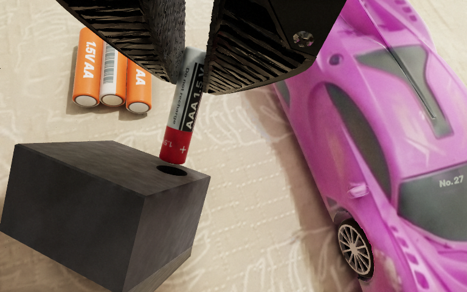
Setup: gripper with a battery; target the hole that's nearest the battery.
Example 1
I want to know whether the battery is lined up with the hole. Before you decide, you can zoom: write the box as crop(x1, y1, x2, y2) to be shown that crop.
crop(110, 70, 240, 200)
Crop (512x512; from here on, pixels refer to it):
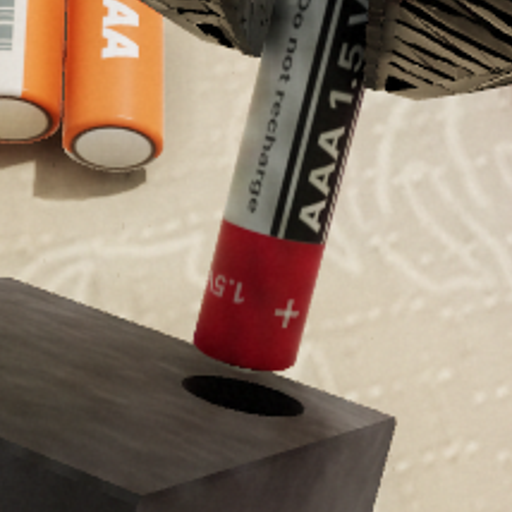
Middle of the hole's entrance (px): (243, 395)
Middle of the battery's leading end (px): (240, 367)
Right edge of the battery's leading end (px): (290, 378)
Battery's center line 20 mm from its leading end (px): (289, 170)
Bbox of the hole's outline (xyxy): [181, 375, 304, 417]
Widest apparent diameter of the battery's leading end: 103 px
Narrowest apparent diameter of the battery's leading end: 25 px
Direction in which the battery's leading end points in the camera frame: [-0.26, 0.95, 0.15]
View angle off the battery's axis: 76°
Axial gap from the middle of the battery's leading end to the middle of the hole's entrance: 0.16 cm
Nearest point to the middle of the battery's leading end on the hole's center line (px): (247, 380)
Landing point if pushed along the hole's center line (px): (236, 382)
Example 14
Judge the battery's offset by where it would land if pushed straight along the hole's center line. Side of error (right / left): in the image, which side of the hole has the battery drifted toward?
Left
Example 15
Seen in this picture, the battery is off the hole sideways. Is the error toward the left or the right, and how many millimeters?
Toward the left, 1.0 mm
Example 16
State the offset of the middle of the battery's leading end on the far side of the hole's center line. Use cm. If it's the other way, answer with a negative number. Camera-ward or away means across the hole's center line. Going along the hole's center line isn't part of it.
0.46
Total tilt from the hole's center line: 1°
